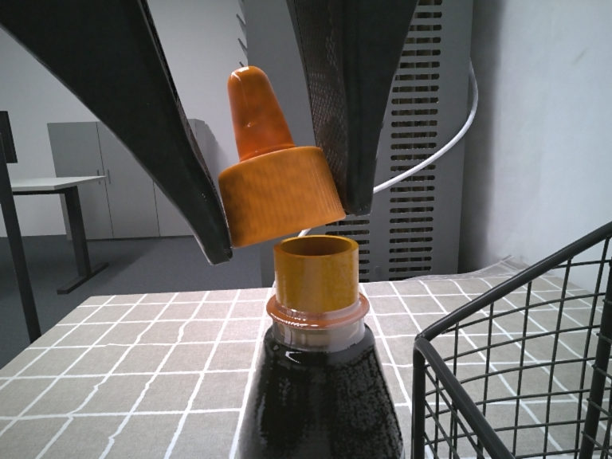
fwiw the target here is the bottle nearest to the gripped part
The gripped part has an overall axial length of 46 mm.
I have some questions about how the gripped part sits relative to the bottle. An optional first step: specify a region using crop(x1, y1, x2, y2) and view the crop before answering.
crop(70, 0, 450, 380)
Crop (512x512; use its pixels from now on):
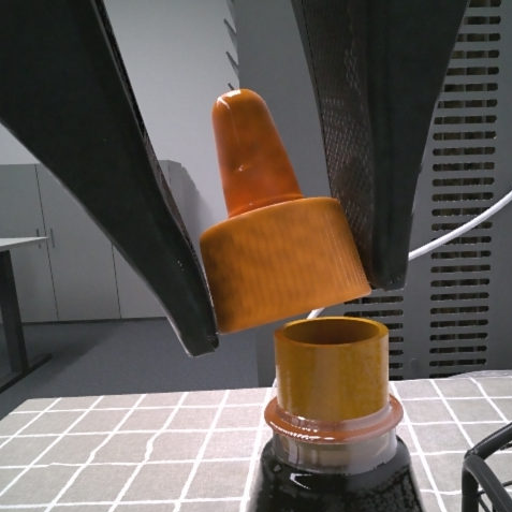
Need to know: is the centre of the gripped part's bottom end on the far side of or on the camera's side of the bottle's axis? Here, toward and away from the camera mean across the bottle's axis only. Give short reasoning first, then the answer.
Leading end at [296, 314], bottle at [331, 330]
Gap along the axis ≈ 5.8 mm
Pushed straight on, it lands at [297, 341]
Its miss has a component of 10.3 px towards the camera
Scale that way ≈ 1.29 px/mm
Offset = 10.3 / 1.29 = 8.0 mm
=> camera's side
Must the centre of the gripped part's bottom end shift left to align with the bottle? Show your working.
Leading end at [296, 314], bottle at [331, 330]
Gap along the axis ≈ 5.8 mm
Pushed straight on, it lands at [297, 341]
Its miss has a component of 33.9 px left
Scale that way ≈ 4.7 px/mm
Offset = 33.9 / 4.7 = 7.2 mm
=> no
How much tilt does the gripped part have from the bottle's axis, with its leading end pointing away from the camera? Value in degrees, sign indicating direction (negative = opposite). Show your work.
If it were straight, the gripped part would be seen about 77° from end-on
It's seen about 90° from end-on
Its rear end leans 90 - 77 = 13° away from the camera, so its leading end points towards the camera
=> -13
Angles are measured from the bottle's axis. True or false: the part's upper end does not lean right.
true
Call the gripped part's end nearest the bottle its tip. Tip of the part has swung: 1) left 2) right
2
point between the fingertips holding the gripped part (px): [292, 299]
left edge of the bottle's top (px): [273, 332]
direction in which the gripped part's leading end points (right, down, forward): [0.27, 0.96, 0.01]
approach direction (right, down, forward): [0.03, 0.97, 0.22]
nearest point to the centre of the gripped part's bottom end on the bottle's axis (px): [330, 304]
